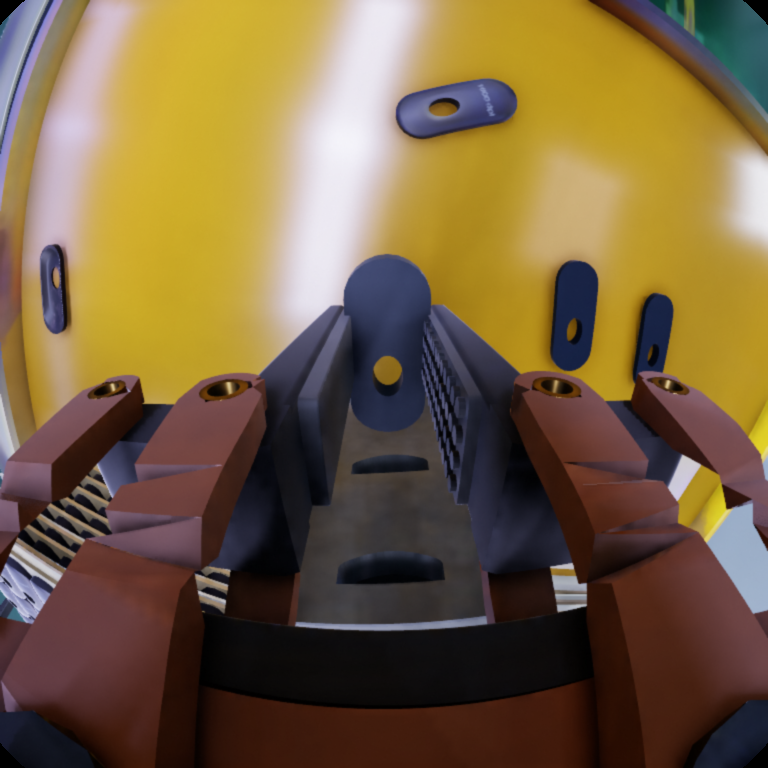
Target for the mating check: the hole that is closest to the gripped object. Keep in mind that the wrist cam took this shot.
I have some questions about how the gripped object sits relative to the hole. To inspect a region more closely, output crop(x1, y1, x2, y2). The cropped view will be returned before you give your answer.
crop(160, 160, 550, 550)
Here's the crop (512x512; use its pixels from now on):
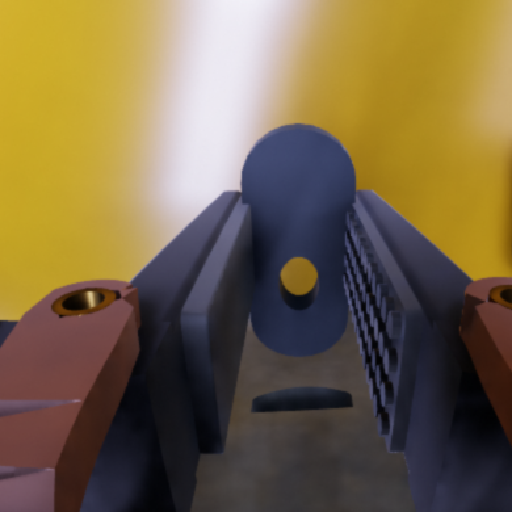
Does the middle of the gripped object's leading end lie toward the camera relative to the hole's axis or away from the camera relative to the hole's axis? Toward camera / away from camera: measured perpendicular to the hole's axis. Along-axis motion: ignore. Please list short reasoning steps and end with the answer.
Leading end at (299, 349), hole at (301, 398)
Gap along the axis ≈ 16.8 mm
Pushed straight in, it lands at (303, 401)
Its miss has a component of 3.8 px toward the camera
Scale that way ≈ 2.13 px/mm
Offset = 3.8 / 2.13 = 1.8 mm
So: toward
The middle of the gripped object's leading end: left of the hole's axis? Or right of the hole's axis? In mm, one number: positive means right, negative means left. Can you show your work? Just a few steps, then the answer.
Leading end at (299, 349), hole at (301, 398)
Gap along the axis ≈ 16.8 mm
Pushed straight in, it lands at (303, 401)
Its miss has a component of 1.3 px right
Scale that way ≈ 3.63 px/mm
Offset = 1.3 / 3.63 = 0.4 mm
So: +0.4
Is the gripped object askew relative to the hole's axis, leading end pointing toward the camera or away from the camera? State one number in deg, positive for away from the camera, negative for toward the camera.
+10
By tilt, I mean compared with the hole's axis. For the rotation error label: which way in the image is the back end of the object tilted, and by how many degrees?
Right, 3°
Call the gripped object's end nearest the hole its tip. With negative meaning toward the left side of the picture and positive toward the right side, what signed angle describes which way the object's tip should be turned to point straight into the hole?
+3°
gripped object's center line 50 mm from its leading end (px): (298, 158)
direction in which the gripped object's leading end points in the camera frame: [0.01, 0.83, 0.55]
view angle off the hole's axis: 54 deg
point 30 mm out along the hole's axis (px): (293, 299)
